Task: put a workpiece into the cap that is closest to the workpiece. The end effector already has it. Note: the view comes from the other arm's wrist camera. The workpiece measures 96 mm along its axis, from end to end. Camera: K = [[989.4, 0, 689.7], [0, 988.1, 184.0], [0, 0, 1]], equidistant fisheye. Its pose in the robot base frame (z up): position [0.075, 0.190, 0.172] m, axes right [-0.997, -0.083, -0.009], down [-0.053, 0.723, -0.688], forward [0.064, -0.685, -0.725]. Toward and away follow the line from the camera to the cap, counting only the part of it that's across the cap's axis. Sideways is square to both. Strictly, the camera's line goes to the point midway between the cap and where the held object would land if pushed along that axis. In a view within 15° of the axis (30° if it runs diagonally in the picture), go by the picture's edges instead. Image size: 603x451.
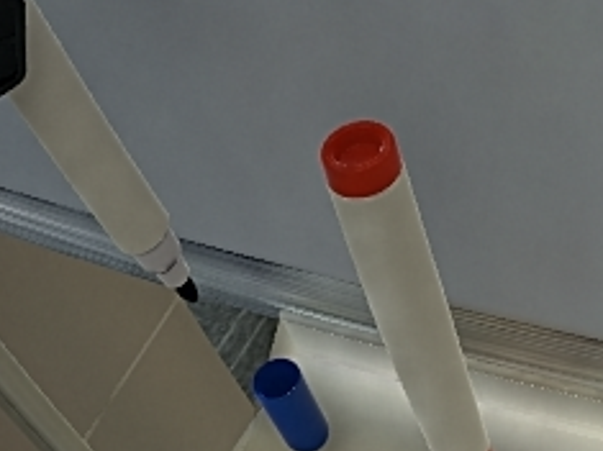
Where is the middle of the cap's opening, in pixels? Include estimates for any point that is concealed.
(276, 379)
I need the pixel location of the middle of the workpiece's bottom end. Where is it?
(195, 300)
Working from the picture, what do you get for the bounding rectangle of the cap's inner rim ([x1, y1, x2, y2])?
[255, 360, 296, 397]
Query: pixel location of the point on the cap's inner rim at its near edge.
(285, 393)
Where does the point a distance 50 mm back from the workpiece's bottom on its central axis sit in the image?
(59, 109)
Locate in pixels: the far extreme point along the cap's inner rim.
(266, 364)
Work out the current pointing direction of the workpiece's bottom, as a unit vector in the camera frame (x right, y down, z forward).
[0.11, 0.67, 0.74]
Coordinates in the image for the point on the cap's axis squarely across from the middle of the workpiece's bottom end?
(236, 311)
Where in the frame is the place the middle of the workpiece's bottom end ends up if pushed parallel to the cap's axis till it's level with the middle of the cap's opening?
(237, 367)
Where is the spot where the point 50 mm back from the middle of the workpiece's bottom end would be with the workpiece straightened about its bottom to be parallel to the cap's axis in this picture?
(85, 102)
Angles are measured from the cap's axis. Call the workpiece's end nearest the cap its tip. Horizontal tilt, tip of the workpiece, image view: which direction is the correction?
Left
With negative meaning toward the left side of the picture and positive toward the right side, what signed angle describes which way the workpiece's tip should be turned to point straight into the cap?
-4.9°
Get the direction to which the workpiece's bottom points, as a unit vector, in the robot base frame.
[-0.09, -0.03, -1.00]
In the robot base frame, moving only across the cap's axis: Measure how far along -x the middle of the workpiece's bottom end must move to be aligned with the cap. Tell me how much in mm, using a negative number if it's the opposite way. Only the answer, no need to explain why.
9.7
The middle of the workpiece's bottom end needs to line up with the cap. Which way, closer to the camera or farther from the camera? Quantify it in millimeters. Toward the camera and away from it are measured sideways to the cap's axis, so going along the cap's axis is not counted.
Closer, 8.1 mm
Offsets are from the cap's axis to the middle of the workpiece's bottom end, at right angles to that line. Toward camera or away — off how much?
8.1 mm away from the camera.
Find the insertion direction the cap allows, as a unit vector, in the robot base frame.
[0.00, 0.00, -1.00]
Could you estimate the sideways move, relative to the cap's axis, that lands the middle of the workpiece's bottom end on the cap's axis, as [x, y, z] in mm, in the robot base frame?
[-9.7, 1.4, 0.0]
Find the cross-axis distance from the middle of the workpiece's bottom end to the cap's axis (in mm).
9.9 mm
